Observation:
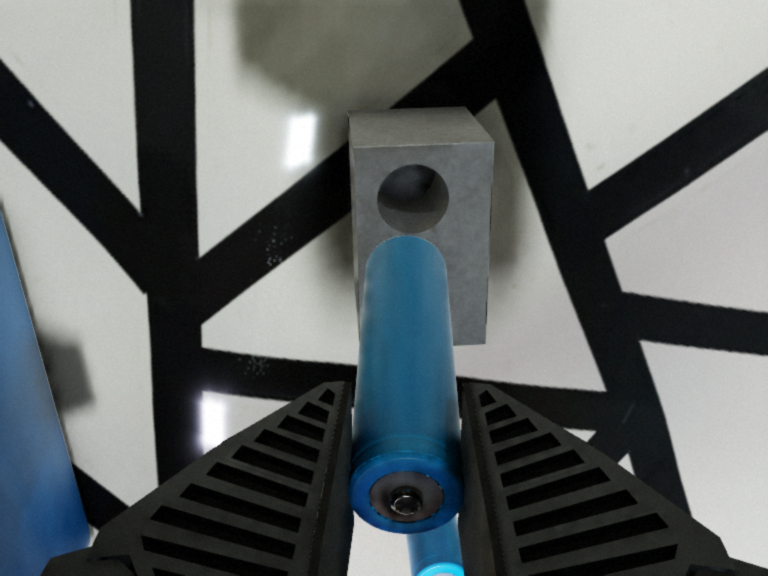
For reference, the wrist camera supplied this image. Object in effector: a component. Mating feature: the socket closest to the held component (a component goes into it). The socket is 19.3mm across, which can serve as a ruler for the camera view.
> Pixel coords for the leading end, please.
(405, 269)
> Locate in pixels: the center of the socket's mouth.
(413, 199)
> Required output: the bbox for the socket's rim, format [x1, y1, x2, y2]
[377, 164, 448, 233]
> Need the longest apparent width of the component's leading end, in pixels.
80
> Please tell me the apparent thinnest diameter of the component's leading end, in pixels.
68
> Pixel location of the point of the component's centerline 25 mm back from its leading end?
(406, 335)
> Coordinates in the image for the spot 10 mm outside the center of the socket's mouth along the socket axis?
(417, 211)
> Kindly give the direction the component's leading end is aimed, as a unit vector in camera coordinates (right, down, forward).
[0.02, -0.55, 0.84]
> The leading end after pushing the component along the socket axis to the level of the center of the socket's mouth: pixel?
(393, 217)
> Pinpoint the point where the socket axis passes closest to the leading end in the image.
(429, 248)
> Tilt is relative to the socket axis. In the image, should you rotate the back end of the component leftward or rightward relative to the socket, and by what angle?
Rightward, 7.4°
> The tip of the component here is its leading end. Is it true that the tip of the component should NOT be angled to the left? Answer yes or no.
no
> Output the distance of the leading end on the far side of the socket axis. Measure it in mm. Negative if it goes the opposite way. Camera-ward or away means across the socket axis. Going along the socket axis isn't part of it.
+3.4
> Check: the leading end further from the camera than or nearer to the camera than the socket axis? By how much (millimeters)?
3.4 mm further
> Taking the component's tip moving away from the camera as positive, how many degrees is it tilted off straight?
-6.5°
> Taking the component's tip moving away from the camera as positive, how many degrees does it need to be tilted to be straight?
6.5°
